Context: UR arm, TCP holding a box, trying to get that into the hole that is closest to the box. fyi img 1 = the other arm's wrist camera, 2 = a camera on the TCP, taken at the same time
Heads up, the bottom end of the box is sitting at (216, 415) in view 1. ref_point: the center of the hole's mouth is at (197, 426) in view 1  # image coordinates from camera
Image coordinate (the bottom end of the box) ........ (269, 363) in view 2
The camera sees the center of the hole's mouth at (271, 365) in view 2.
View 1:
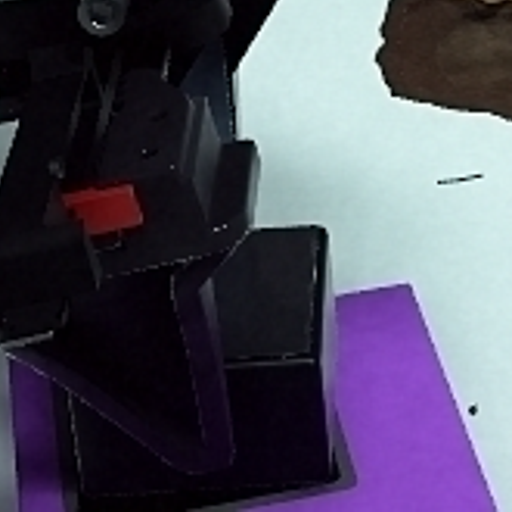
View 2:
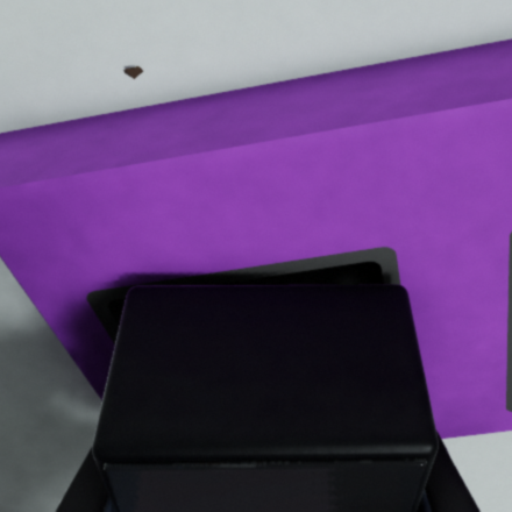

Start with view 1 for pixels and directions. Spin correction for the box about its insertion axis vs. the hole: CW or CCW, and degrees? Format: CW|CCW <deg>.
CCW 12
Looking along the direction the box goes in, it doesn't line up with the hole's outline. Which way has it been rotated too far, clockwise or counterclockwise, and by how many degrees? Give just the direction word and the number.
clockwise 12
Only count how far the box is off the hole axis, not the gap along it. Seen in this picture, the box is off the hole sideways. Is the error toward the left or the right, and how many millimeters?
Toward the right, 4 mm
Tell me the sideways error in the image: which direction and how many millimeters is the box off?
Right, 4 mm
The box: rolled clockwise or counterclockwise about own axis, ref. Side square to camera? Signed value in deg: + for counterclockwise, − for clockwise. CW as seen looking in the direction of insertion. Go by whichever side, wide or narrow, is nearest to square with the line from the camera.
-9
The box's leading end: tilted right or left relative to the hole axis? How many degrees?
Right, 1 deg
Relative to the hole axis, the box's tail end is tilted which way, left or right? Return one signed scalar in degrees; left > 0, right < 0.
+1
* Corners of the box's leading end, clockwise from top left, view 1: (113, 352), (338, 337), (331, 485), (82, 501)
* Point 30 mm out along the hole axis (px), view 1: (187, 306)
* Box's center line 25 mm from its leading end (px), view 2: (268, 495)
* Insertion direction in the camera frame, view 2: [-0.02, -0.63, 0.78]
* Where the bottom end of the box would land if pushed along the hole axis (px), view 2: (269, 353)
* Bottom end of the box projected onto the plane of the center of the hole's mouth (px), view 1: (217, 424)
